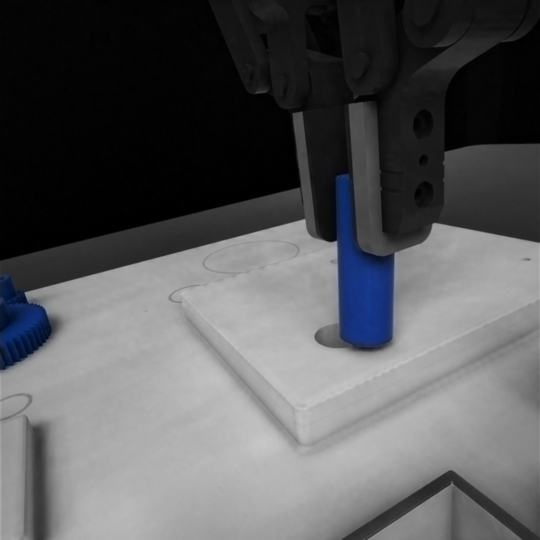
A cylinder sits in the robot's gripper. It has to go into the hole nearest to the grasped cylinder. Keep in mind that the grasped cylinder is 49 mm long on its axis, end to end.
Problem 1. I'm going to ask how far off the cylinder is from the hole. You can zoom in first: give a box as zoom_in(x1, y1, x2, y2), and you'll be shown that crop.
zoom_in(310, 210, 500, 400)
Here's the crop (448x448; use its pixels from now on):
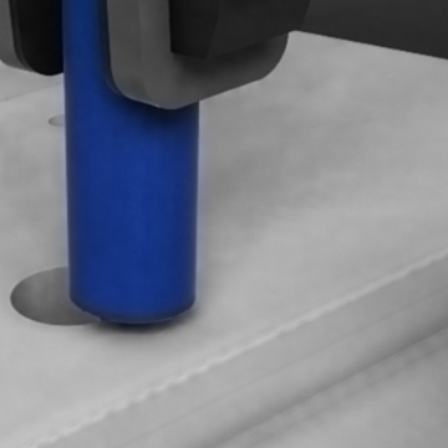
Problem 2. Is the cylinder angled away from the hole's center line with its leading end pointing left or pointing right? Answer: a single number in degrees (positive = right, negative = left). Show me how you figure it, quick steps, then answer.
Leading end at (131,296)
20 mm back along its center line: (131,151)
If it were straight, that would be at (122,155)
The difference has a component of 8.9 px right
At about 8.19 px/mm, that's 8.9 / 8.19 = 1.1 mm
Its top leans asin(1.1 / 20) = 3° that way, so its leading end points left
Final answer: -3
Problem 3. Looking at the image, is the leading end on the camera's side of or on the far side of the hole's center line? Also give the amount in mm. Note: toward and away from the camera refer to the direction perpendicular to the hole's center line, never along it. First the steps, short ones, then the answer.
Leading end at (131,296), hole at (71,293)
Gap along the axis ≈ 2.9 mm
Pushed straight in, it lands at (132,315)
Its miss has a component of 25.1 px towards the camera
Scale that way ≈ 3.7 px/mm
Offset = 25.1 / 3.7 = 6.8 mm
Final answer: camera's side, 6.8 mm
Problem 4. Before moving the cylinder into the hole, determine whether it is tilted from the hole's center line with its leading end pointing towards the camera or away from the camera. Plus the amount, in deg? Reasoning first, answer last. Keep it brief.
If it were straight, the cylinder would be seen about 61° from end-on
It's seen about 64° from end-on
Its top leans 64 - 61 = 3° away from the camera, so its leading end points towards the camera
Final answer: towards, 3 degrees
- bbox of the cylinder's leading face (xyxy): [69, 270, 196, 325]
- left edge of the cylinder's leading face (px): (68,296)
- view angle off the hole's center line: 61 degrees
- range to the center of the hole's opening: 14.6 cm
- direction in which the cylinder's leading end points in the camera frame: [0.07, 0.95, 0.29]
